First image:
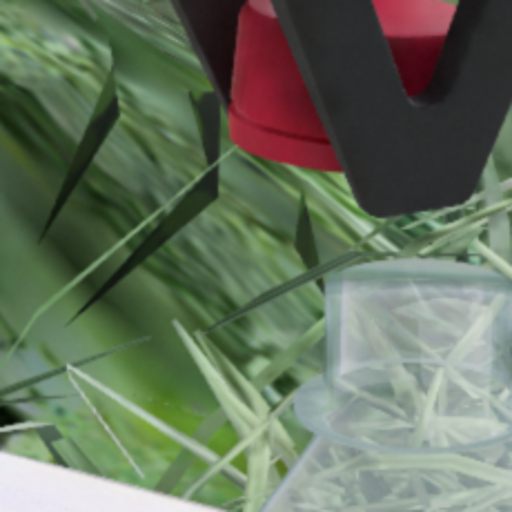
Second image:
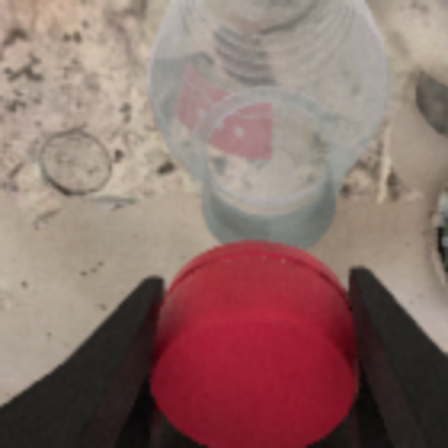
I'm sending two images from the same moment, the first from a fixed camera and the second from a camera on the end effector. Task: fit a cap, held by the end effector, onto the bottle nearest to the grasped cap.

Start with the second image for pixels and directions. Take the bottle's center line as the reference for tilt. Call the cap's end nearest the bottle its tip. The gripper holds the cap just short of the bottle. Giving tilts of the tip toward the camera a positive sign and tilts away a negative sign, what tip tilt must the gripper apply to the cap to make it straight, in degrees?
+5°
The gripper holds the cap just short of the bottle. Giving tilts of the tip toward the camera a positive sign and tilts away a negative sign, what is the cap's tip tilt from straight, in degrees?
-5°
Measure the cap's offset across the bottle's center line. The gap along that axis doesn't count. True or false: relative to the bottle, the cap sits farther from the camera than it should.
True
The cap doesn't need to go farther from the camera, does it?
No, it doesn't.
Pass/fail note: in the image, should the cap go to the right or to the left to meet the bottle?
To the right
